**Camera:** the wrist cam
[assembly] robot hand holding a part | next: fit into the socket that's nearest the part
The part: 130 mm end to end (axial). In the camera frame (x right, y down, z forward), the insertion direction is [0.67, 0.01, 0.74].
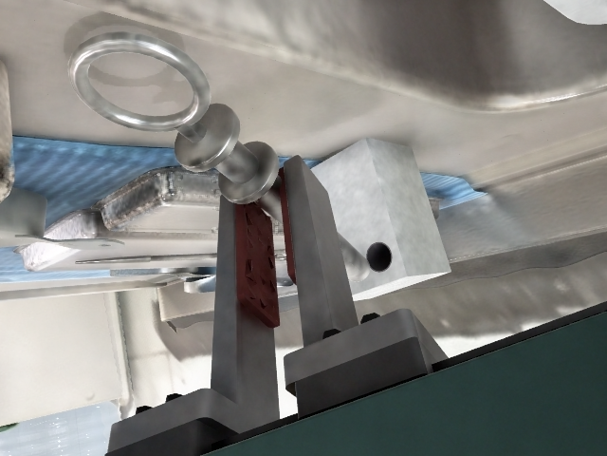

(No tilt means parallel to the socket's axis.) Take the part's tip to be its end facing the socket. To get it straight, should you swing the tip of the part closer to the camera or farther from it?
closer
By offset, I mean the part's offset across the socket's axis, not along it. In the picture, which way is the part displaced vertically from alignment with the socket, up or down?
Down
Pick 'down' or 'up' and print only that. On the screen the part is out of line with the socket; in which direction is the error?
down
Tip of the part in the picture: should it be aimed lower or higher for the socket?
higher
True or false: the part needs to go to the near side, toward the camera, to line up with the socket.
False
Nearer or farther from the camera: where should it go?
farther
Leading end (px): x=359, y=270
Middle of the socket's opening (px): x=378, y=257
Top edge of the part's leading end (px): x=360, y=258
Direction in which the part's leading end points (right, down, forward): [0.48, 0.40, 0.78]
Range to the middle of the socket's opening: 22.4 cm
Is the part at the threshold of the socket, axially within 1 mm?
No
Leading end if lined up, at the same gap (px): x=351, y=258
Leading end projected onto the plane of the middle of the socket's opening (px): x=387, y=268
